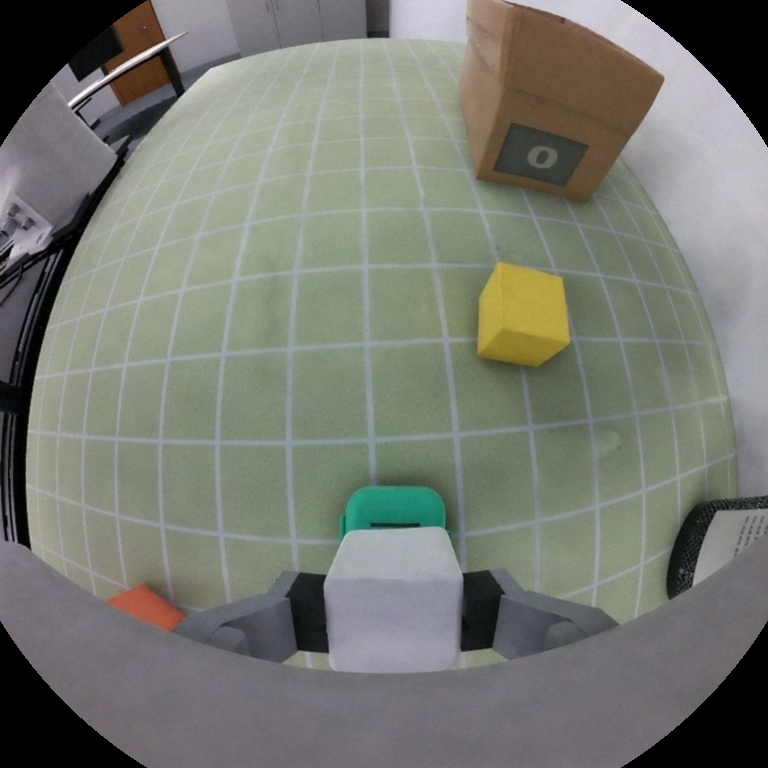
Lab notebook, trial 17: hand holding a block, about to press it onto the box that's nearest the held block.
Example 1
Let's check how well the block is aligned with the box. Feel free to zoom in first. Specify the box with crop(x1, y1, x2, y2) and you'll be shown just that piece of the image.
crop(260, 420, 500, 660)
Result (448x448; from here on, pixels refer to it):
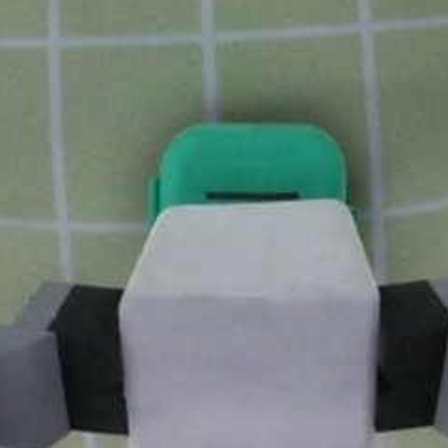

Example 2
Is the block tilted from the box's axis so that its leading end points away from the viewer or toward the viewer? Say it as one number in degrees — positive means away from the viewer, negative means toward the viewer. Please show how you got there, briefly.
Leading end at (253, 285)
30 mm back along its center line: (260, 378)
If it were straight, that would be at (262, 360)
The difference has a component of 17.4 px away from the viewer
At about 6.34 px/mm, that's 17.4 / 6.34 = 2.7 mm
Its rear end leans asin(2.7 / 30) = 5° that way, so its leading end points toward the viewer
So: -5

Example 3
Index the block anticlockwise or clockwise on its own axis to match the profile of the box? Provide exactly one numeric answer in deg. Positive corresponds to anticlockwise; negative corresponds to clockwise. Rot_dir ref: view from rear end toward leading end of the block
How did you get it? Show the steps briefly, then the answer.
Across its leading end, its midline runs from (159, 286) to (348, 279)
Matched to the box, that would run from (158, 283) to (348, 282)
So it's rolled about 2° anticlockwise
So: -2

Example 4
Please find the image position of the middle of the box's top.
(252, 252)

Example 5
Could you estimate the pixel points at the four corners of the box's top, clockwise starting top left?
(167, 145), (338, 145), (332, 345), (167, 345)

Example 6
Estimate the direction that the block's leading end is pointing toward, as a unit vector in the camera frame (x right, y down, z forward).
[0.01, 0.17, 0.99]

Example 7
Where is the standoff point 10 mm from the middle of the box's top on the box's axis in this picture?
(253, 266)

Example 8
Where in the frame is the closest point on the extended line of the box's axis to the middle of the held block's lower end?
(256, 285)

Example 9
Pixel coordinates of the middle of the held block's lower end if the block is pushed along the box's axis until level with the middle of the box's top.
(250, 253)
